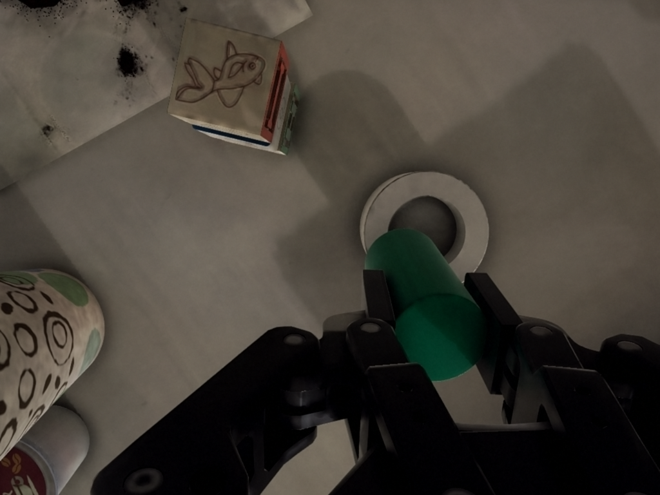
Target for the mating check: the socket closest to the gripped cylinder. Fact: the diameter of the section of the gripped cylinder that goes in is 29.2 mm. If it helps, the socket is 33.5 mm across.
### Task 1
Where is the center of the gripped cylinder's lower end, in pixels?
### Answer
[401, 262]
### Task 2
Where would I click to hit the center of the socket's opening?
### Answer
[426, 233]
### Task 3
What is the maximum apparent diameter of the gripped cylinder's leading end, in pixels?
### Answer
75
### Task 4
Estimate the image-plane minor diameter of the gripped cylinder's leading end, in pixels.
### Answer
66
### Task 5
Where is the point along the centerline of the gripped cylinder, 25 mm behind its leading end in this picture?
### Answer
[413, 289]
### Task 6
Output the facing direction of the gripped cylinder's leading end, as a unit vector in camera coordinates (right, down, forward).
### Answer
[-0.03, -0.35, 0.94]
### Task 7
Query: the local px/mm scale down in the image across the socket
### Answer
2.3
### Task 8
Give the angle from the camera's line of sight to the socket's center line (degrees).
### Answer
12
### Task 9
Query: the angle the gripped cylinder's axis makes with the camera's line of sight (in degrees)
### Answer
24
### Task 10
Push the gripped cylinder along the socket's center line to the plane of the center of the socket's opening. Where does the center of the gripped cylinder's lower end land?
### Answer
[395, 255]
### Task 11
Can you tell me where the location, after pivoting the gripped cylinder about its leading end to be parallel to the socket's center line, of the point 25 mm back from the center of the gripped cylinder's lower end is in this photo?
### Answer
[411, 273]
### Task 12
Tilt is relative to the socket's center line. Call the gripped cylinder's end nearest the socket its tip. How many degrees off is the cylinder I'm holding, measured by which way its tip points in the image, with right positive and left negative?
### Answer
-2°
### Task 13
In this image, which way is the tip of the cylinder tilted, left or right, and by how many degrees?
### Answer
Left, 2 degrees
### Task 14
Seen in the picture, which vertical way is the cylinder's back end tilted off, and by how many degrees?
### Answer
Down, 13°
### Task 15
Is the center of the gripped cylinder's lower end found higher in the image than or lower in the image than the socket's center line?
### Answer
Lower
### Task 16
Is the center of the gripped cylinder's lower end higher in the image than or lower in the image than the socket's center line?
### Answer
Lower
